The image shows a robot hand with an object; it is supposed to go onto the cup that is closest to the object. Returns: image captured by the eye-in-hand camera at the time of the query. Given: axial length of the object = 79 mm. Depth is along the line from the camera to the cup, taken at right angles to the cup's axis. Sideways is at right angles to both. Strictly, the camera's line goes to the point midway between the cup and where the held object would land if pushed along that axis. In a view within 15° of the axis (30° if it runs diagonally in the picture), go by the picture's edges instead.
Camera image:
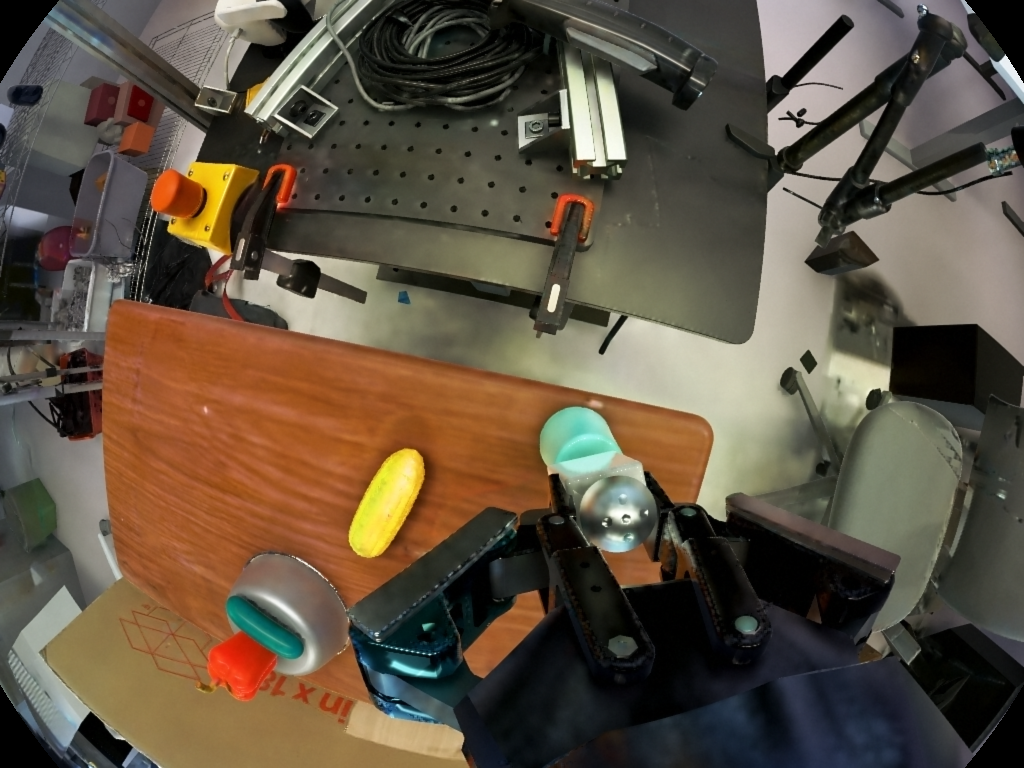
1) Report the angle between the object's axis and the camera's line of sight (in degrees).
10.7°
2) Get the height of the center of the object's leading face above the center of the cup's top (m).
0.0156 m
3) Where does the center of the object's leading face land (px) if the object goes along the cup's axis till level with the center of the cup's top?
(583, 482)
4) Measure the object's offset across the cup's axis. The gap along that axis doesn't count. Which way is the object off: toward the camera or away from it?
Away from the camera, 4.5 mm.
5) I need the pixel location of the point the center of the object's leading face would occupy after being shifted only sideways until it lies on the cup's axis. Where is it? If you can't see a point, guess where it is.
(595, 478)
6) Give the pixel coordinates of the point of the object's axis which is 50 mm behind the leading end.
(607, 506)
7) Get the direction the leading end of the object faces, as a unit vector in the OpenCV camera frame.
[0.03, 0.15, 0.99]
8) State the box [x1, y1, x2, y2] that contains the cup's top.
[555, 435, 624, 503]
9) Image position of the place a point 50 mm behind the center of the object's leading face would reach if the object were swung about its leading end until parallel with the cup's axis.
(606, 534)
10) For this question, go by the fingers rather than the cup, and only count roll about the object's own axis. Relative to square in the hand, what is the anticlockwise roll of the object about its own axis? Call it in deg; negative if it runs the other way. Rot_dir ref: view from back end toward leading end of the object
11.0
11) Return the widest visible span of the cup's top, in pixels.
71 px
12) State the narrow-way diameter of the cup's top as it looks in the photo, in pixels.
67 px
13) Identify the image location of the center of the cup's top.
(590, 469)
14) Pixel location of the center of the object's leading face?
(587, 491)
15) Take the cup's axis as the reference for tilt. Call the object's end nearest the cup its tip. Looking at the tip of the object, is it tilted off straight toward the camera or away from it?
Away
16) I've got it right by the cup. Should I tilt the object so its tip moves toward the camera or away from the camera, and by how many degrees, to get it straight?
Tip toward the camera, 11.5°
